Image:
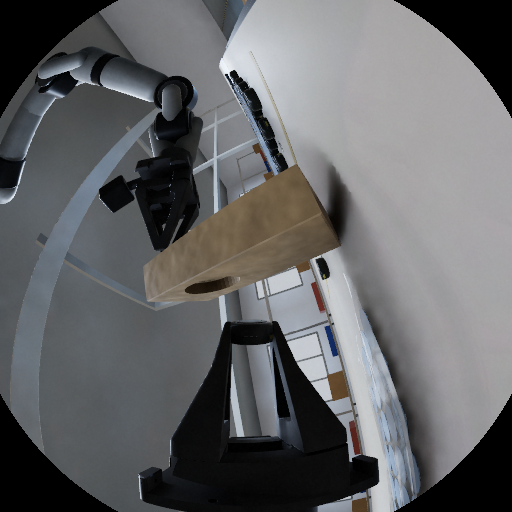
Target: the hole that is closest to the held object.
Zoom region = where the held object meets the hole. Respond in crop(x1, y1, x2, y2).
crop(150, 220, 330, 400)
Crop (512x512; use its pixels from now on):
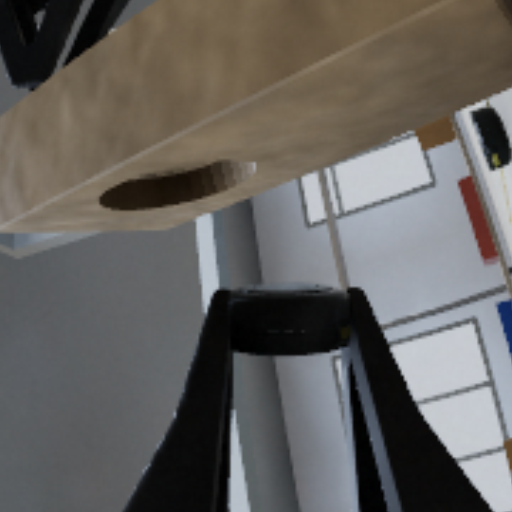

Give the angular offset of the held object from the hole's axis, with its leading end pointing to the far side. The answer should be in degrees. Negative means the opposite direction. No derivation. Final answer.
-8

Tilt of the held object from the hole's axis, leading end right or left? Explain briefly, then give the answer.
Leading end at (285, 285)
10 mm back along its center line: (286, 330)
If it were straight, that would be at (297, 329)
The difference has a component of 11.0 px left
At about 4.63 px/mm, that's 11.0 / 4.63 = 2.4 mm
Its tail end leans asin(2.4 / 10) = 14° that way, so its leading end points right
So: right
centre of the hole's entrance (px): (178, 187)
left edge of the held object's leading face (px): (225, 286)
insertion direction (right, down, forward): [-0.27, -0.91, 0.32]
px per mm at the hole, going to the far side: 1.1
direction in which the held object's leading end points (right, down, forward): [-0.02, -0.97, 0.22]
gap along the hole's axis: 25.8 mm
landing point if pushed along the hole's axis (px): (255, 174)
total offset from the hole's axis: 17.7 mm
